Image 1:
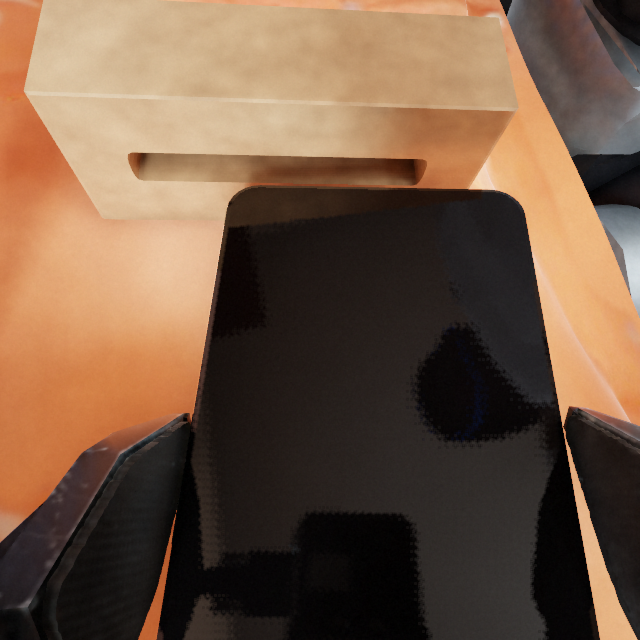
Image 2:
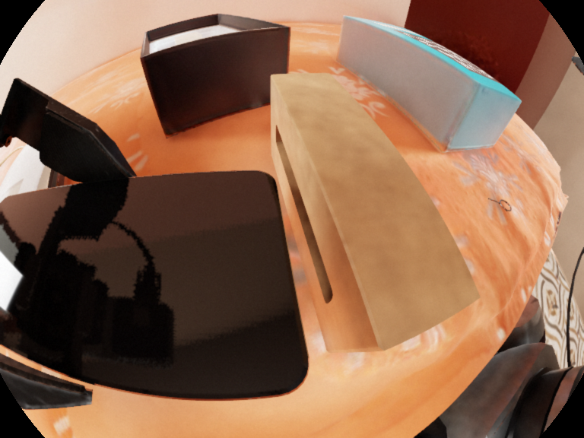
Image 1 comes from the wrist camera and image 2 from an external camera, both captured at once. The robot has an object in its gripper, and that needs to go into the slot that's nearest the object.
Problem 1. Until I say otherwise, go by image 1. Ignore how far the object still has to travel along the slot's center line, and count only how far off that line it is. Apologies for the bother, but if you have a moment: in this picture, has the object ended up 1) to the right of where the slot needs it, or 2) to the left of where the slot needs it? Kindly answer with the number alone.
1
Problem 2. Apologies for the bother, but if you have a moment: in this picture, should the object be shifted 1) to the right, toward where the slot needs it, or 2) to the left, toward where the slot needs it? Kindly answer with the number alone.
2
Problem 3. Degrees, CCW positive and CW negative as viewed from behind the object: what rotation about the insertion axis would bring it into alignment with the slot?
-6°
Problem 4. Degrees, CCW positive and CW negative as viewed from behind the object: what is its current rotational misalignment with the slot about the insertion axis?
6°
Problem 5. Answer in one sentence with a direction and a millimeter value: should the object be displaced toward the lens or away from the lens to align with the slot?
It should be displaced 1.5 mm toward the lens.
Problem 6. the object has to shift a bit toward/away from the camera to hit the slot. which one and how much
toward, 1.5 mm
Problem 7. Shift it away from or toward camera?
Toward
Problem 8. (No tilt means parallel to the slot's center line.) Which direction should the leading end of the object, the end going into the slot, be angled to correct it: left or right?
left
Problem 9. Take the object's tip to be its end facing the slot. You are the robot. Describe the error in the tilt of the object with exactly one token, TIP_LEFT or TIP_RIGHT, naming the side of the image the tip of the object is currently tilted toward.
TIP_RIGHT
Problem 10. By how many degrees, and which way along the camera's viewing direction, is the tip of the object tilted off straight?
6° away from the camera
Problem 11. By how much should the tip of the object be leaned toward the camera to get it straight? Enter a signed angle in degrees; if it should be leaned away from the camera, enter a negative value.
6°
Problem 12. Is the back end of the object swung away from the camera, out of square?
No
